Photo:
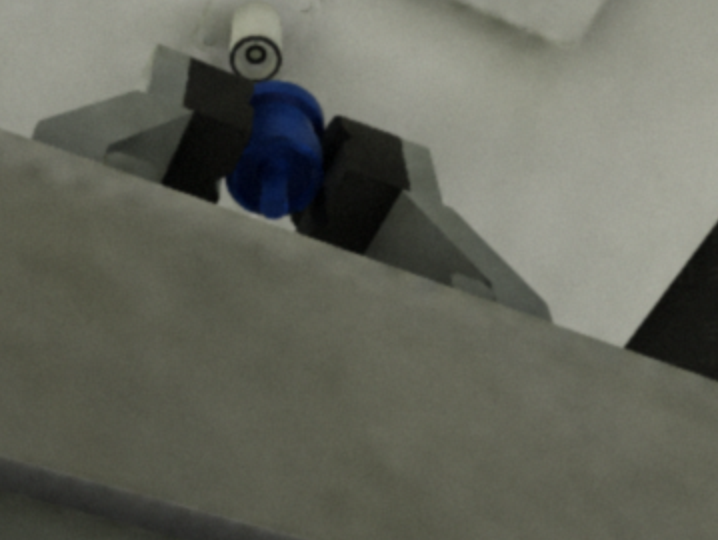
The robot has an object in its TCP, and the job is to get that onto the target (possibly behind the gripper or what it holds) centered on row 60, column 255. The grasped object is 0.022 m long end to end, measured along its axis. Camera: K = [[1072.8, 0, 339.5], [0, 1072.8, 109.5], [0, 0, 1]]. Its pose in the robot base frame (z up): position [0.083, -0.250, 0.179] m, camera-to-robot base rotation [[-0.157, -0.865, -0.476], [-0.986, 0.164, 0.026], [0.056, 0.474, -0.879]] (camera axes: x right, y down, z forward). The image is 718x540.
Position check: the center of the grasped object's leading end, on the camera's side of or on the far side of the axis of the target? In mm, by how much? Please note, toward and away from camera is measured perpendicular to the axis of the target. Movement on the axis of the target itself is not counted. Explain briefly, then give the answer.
Leading end at (275, 121), target at (255, 60)
Gap along the axis ≈ 16.4 mm
Pushed straight on, it lands at (274, 72)
Its miss has a component of 12.0 px away from the camera
Scale that way ≈ 5.59 px/mm
Offset = 12.0 / 5.59 = 2.1 mm
So: Far side, 2.1 mm

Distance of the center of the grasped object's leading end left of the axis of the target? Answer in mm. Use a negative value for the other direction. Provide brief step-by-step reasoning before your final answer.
Leading end at (275, 121), target at (255, 60)
Gap along the axis ≈ 16.4 mm
Pushed straight on, it lands at (274, 72)
Its miss has a component of 19.2 px right
Scale that way ≈ 6.22 px/mm
Offset = 19.2 / 6.22 = 3.1 mm
So: -3.1

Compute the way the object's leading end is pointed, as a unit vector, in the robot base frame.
[0.04, -0.02, -1.00]

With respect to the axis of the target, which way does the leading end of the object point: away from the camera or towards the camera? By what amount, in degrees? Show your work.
If it were straight, the object would be seen about 29° from end-on
It's seen about 31° from end-on
Its tail end leans 31 - 29 = 2° away from the camera, so its leading end points towards the camera
So: Towards, 2 deg

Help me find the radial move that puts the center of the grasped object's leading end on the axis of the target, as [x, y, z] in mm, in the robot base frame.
[2.7, 2.6, 0.0]

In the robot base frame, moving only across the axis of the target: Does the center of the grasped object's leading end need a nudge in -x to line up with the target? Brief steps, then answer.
Move right ≈ -3.1 mm, along [-0.20, -0.98, 0.00]
Move away from the camera ≈ -2.2 mm, along [-0.98, 0.20, 0.00]
x: -3.1 × -0.2 + -2.2 × -0.98 = 2.8 mm
So: No

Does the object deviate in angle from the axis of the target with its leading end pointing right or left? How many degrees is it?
Right, 1 deg

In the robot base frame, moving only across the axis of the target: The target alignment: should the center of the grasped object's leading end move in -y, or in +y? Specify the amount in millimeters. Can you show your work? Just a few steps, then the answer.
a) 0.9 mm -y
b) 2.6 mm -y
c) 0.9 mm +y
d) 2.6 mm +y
Move right ≈ -3.1 mm, along [-0.20, -0.98, 0.00]
Move away from the camera ≈ -2.2 mm, along [-0.98, 0.20, 0.00]
y: -3.1 × -0.98 + -2.2 × 0.2 = 2.6 mm
So: d

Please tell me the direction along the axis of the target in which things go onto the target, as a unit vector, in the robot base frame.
[0.00, 0.00, -1.00]
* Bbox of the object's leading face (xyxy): [225, 78, 324, 162]
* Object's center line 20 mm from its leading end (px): (274, 200)
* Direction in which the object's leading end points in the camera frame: [-0.04, -0.51, 0.86]
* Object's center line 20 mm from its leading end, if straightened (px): (275, 195)
